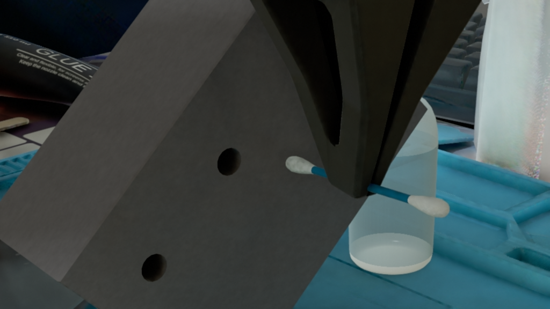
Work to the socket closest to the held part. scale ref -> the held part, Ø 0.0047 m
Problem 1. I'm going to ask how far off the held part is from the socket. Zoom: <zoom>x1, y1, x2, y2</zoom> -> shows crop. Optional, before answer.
<zoom>180, 20, 380, 220</zoom>
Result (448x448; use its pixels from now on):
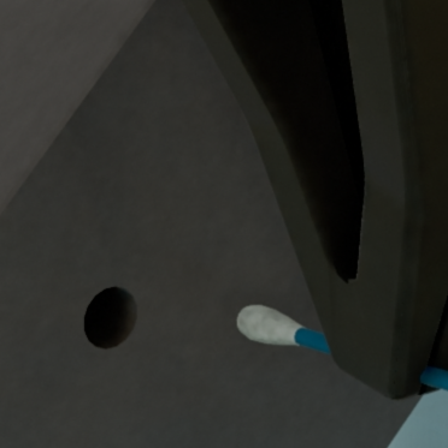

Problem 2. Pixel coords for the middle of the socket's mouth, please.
(110, 317)

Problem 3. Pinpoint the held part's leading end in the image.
(244, 318)

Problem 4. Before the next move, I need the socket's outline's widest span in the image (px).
66 px

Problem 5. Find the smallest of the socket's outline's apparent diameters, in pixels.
51 px

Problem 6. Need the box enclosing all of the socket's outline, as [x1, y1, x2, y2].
[83, 287, 137, 348]

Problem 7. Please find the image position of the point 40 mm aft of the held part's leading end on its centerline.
(412, 370)

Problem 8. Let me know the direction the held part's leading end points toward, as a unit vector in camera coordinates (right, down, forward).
[-0.50, -0.15, 0.85]

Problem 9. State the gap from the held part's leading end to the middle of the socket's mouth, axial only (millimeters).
26.8 mm

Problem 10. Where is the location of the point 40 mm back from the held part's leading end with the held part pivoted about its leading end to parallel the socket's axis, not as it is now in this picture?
(443, 405)

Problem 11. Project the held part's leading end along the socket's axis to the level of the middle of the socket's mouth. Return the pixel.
(128, 268)

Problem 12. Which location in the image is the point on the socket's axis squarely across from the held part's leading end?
(225, 371)

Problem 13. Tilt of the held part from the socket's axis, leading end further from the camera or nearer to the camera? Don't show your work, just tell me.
further

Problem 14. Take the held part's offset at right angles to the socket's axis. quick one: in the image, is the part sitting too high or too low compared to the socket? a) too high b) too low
a

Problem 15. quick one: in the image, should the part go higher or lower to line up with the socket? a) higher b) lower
b
